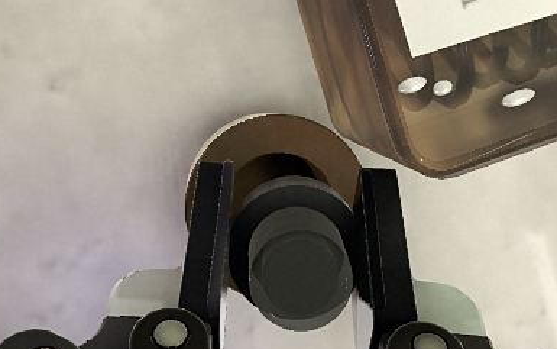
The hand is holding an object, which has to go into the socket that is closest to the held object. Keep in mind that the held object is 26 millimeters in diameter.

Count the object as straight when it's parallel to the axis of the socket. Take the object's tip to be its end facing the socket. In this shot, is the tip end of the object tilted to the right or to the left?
It's tilted to the right.

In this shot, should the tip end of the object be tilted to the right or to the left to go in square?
It should be tilted to the left.

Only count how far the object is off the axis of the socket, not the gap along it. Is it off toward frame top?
No

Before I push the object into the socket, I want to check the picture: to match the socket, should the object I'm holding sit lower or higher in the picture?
higher

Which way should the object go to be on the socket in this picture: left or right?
left
